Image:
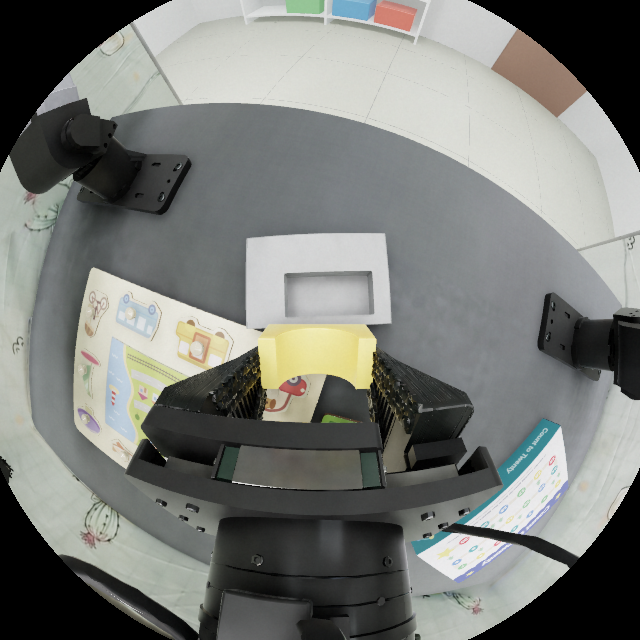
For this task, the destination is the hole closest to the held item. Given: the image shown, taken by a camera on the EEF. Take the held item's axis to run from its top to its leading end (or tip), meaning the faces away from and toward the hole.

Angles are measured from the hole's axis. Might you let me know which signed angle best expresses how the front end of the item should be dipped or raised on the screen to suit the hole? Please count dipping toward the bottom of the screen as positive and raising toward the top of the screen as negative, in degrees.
+15°
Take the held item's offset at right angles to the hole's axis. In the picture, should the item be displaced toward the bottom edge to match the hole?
No
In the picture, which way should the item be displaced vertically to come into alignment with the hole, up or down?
Up
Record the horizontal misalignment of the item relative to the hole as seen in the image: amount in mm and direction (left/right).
8 mm left
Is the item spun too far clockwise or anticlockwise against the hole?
clockwise
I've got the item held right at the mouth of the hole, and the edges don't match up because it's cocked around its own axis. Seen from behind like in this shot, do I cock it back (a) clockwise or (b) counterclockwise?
b
